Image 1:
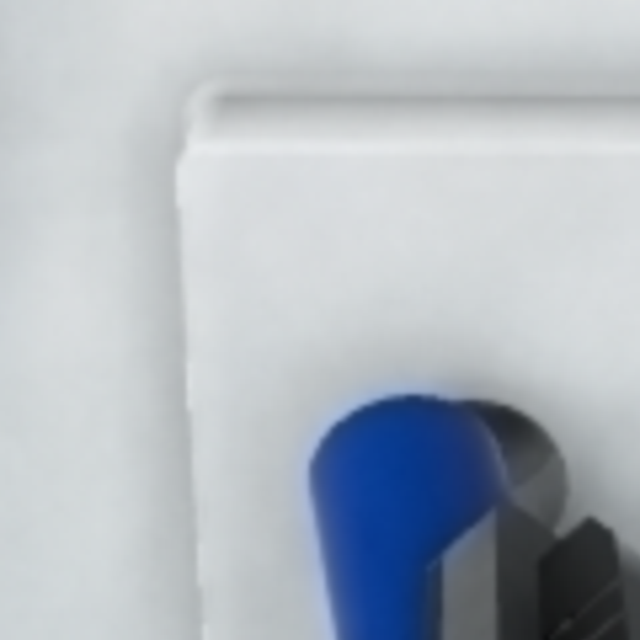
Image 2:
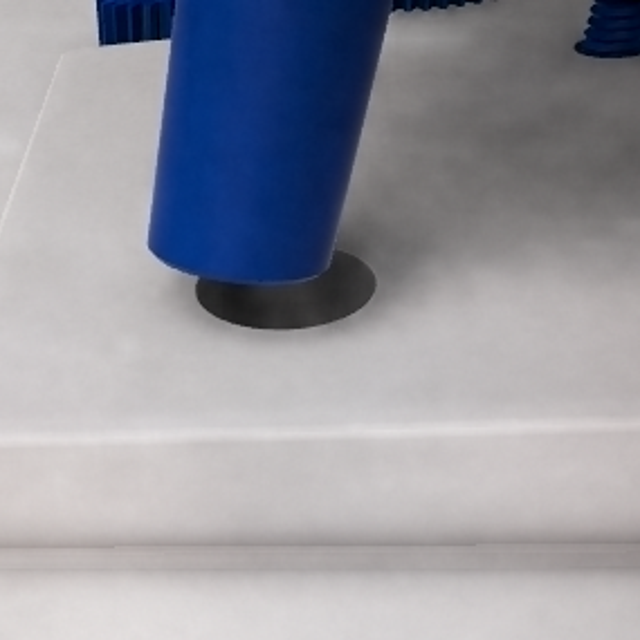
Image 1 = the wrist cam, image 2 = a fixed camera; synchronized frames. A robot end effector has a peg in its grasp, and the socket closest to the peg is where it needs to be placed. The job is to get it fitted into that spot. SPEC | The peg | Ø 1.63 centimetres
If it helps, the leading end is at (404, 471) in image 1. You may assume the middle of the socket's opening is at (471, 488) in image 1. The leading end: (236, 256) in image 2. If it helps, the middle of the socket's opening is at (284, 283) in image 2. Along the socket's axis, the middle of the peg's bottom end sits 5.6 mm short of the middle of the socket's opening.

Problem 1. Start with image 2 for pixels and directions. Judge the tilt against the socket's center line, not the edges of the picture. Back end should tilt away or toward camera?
toward

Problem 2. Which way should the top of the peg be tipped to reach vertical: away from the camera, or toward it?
toward

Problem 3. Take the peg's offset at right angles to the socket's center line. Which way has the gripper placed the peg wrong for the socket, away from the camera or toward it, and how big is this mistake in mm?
Toward the camera, 5.8 mm.

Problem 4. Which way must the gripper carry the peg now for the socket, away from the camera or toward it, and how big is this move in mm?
Away from the camera, 5.8 mm.

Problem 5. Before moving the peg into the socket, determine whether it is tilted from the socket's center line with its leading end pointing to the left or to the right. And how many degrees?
9° left

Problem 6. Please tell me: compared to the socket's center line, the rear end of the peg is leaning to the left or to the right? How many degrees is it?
9° right
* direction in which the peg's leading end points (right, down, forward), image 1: [-0.17, -0.49, 0.86]
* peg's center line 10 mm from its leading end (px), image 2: (258, 132)
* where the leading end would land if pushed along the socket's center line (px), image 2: (235, 315)
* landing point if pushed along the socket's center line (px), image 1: (406, 440)
